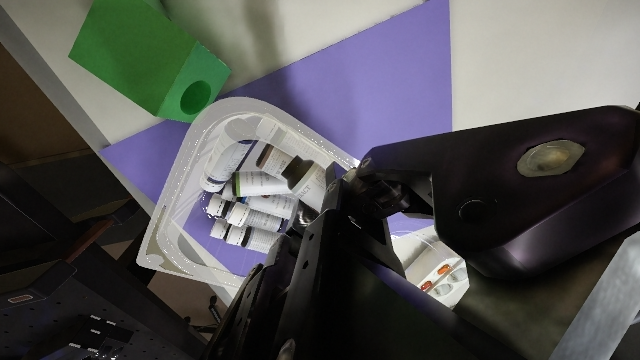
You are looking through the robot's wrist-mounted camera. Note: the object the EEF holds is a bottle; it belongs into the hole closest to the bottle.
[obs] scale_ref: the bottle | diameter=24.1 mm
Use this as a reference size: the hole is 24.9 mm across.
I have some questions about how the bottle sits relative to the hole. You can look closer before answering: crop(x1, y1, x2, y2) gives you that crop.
crop(110, 0, 410, 300)
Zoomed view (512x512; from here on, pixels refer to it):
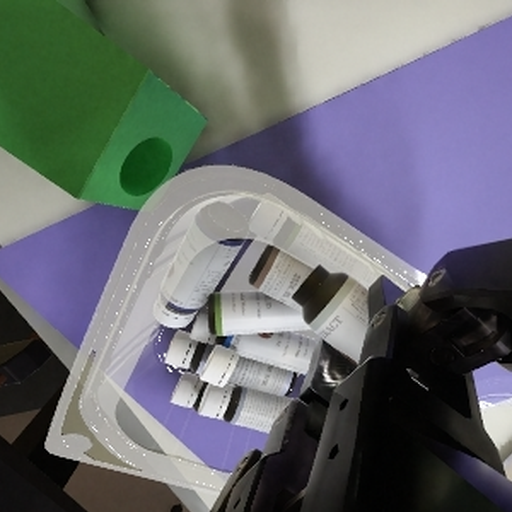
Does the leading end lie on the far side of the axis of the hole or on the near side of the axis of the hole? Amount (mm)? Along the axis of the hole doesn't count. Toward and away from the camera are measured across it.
Near side, 13.6 mm
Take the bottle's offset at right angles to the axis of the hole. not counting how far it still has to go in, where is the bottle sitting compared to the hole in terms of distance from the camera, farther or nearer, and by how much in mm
nearer, 13.6 mm
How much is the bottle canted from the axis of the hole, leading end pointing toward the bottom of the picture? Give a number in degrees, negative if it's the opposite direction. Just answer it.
-4
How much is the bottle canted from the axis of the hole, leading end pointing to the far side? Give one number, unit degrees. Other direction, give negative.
-3
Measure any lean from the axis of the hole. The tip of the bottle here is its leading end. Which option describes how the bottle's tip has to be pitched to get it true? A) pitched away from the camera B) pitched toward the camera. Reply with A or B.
A
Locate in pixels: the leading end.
(305, 280)
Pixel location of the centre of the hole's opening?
(147, 167)
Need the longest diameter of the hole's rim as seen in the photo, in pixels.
66 px
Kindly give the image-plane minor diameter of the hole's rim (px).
43 px
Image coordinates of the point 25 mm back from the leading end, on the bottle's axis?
(358, 324)
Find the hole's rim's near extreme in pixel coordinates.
(128, 154)
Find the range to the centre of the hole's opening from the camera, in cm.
16.1 cm
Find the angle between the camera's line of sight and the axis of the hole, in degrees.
58°
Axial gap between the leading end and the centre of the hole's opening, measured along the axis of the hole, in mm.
73.8 mm
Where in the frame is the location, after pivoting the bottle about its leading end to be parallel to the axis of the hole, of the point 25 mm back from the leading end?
(361, 321)
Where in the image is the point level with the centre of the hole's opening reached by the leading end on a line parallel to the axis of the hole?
(125, 153)
